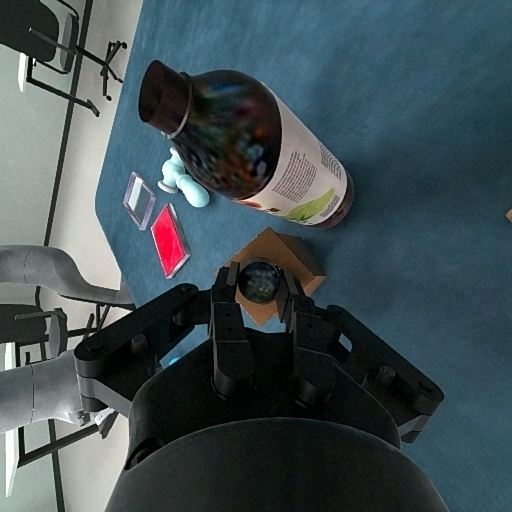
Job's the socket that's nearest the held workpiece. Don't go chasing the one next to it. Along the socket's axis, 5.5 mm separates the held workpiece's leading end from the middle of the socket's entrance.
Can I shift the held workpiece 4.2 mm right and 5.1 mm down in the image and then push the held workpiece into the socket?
Not yet. Swing the held workpiece's rear end 3° left and 15° up in the image, pivoting on its leading end. Then make that move, and push it straight in.
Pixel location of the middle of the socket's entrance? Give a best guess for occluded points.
[263, 282]
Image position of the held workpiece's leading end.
[258, 276]
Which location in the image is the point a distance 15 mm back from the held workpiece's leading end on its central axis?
[258, 282]
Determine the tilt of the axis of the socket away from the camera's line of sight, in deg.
3
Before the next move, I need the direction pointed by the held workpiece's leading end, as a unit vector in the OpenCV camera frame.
[-0.03, -0.19, 0.98]
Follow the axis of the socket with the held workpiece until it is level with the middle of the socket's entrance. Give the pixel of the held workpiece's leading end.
[258, 275]
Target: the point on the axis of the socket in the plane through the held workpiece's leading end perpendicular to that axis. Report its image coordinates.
[263, 282]
